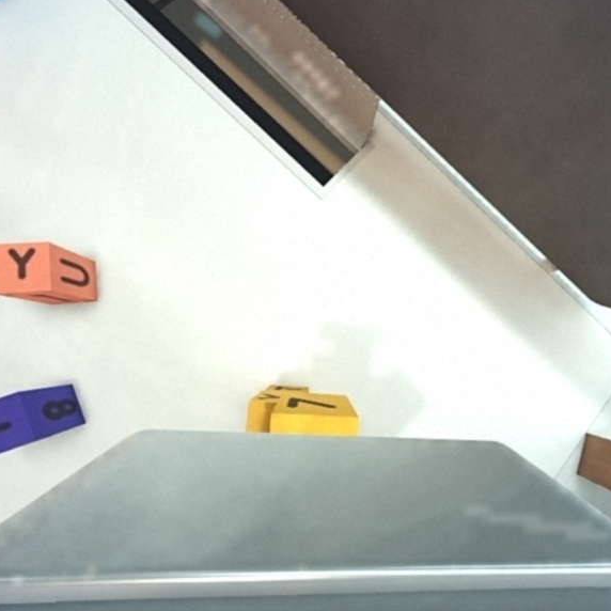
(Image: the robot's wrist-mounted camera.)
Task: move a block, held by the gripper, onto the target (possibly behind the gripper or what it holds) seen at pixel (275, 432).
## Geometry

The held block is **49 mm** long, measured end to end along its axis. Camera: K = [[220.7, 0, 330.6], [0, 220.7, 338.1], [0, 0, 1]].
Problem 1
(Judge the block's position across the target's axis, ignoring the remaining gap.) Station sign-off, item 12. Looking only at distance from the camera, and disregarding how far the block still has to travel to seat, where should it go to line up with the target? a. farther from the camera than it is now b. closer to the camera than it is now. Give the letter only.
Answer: a

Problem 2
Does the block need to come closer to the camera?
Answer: No.

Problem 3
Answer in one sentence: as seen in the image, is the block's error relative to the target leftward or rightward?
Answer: Its error is rightward.
